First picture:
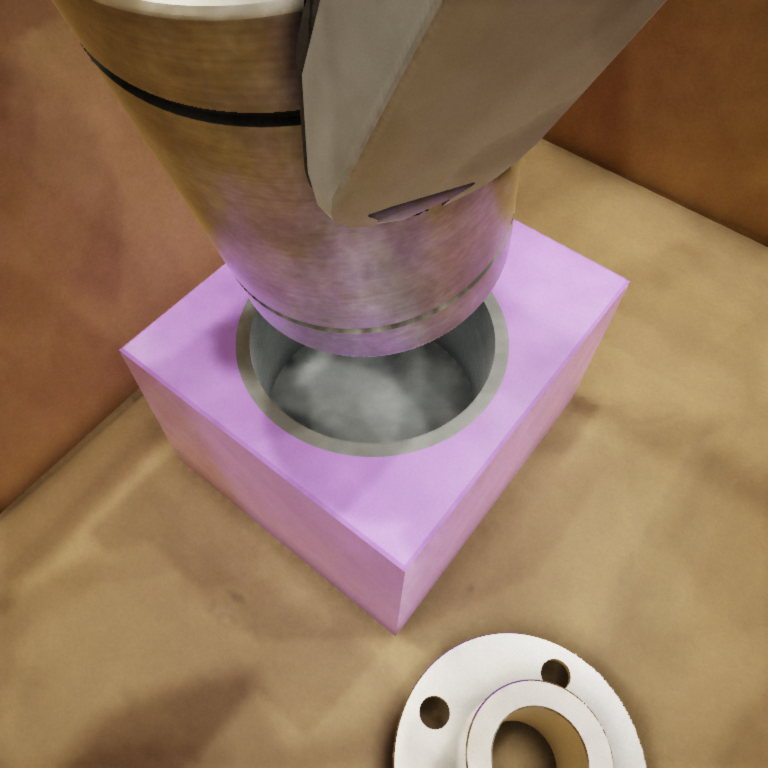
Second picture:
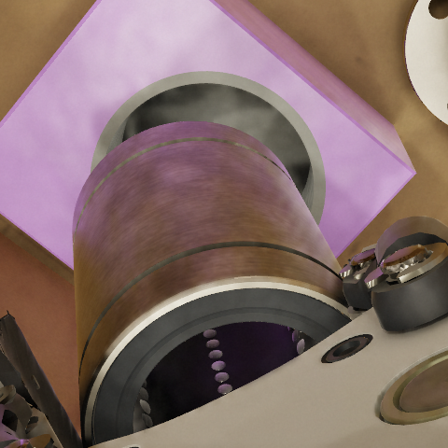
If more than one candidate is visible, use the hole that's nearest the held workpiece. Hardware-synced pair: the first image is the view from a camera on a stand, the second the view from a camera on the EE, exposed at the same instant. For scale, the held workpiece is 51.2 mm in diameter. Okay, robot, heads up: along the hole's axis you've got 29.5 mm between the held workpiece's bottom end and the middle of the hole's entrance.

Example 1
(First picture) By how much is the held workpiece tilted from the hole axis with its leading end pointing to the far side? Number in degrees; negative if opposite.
13
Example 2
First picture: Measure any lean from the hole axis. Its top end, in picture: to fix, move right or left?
right
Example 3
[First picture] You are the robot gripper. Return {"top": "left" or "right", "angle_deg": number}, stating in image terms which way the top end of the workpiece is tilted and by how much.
{"top": "left", "angle_deg": 7}
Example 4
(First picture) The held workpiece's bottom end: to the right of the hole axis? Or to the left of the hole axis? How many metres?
left, 0.0006 m
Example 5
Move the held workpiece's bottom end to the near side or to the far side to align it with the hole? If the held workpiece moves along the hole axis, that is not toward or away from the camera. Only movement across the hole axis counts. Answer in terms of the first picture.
near side
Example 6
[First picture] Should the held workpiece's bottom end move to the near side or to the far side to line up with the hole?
near side
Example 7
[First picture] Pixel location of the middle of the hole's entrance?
[372, 333]
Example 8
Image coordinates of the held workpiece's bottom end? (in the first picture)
[370, 229]
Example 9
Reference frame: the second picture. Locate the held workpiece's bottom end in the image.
[187, 227]
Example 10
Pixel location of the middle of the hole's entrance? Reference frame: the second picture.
[207, 188]
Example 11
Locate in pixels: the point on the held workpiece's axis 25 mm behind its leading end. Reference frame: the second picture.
[203, 281]
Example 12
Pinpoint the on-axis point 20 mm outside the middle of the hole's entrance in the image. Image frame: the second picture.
[201, 212]
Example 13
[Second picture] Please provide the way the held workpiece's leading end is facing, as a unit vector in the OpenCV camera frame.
[-0.19, -0.40, 0.90]
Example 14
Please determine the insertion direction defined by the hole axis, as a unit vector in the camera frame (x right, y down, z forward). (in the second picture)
[0.03, -0.27, 0.96]
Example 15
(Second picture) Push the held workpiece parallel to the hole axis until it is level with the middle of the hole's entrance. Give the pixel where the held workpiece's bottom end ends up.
[198, 189]
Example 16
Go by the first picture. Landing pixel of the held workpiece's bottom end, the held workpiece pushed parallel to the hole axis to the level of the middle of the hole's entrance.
[370, 325]
